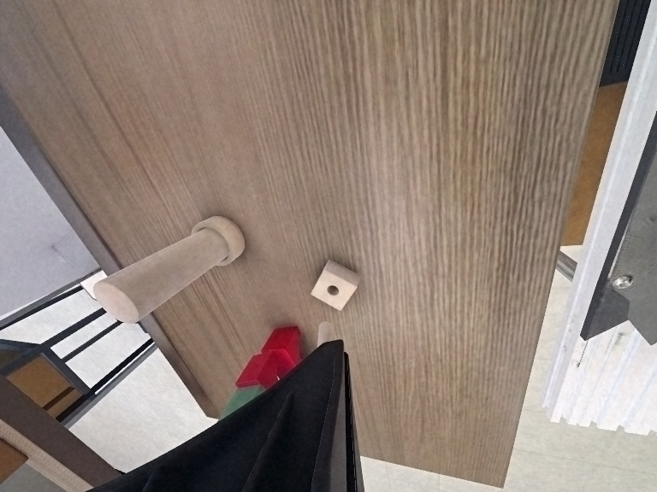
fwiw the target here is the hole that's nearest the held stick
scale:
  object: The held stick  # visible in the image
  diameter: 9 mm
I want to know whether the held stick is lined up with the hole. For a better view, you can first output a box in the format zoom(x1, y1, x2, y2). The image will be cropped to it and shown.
zoom(290, 270, 390, 370)
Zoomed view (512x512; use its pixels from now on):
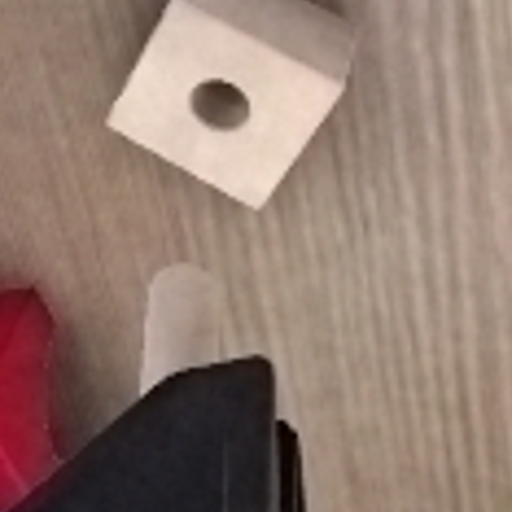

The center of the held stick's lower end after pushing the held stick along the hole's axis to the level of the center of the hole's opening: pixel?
[239, 133]

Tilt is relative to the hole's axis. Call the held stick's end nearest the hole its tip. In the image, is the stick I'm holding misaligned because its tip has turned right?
No

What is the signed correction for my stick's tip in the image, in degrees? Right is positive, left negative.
12°

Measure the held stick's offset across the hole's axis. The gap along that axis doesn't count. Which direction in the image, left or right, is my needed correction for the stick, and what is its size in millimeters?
Left, 4 mm

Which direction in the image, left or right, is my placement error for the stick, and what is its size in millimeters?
Right, 4 mm

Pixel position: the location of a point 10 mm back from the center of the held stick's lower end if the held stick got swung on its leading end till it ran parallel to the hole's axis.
[162, 350]

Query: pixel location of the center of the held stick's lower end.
[183, 289]

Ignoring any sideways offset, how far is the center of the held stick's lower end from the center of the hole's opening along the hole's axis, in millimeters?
32 mm

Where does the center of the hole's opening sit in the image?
[219, 107]

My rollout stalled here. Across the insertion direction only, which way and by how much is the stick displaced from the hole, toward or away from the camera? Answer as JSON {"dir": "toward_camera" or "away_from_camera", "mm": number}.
{"dir": "away_from_camera", "mm": 3}

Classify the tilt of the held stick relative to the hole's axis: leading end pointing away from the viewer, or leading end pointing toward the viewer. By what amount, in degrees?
Away, 9°

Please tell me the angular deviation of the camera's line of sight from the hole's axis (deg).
40°

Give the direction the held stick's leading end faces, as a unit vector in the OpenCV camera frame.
[0.02, -0.36, 0.93]

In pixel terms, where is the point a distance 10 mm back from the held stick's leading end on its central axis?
[181, 347]

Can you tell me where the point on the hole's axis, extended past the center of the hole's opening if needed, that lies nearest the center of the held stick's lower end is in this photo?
[159, 259]
